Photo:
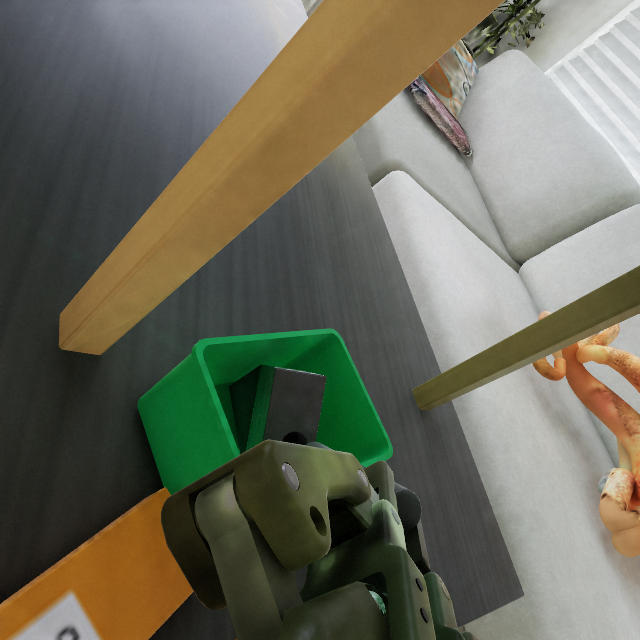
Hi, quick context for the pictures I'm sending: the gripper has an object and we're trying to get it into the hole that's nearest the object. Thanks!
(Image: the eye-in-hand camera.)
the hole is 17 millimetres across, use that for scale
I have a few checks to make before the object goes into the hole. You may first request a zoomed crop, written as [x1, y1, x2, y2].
[250, 390, 350, 490]
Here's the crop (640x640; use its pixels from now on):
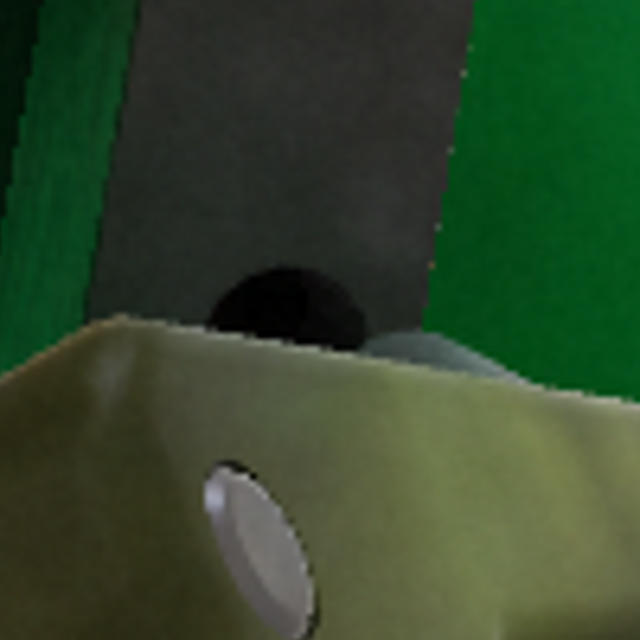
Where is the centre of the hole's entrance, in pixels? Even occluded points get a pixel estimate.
[284, 357]
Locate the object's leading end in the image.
[400, 418]
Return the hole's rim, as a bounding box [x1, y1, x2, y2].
[197, 267, 369, 447]
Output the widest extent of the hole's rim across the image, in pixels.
186
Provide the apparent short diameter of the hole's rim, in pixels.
169
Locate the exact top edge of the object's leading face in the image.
[400, 327]
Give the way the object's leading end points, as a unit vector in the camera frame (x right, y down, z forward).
[-0.32, 0.08, 0.94]
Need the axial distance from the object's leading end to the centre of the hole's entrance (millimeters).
27
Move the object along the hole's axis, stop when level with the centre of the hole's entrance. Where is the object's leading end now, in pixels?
[321, 356]
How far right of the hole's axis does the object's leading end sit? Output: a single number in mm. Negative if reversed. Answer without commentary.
4
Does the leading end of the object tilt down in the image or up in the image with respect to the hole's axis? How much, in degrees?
Hard to tell from this view: somewhere between 17.0° up and 11.0° down. I'd look again from closer, or from another side.
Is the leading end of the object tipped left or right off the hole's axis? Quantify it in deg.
Hard to tell from this view: probably between 25.0° left and 4.0° right. I'd look again from closer, or from another side.
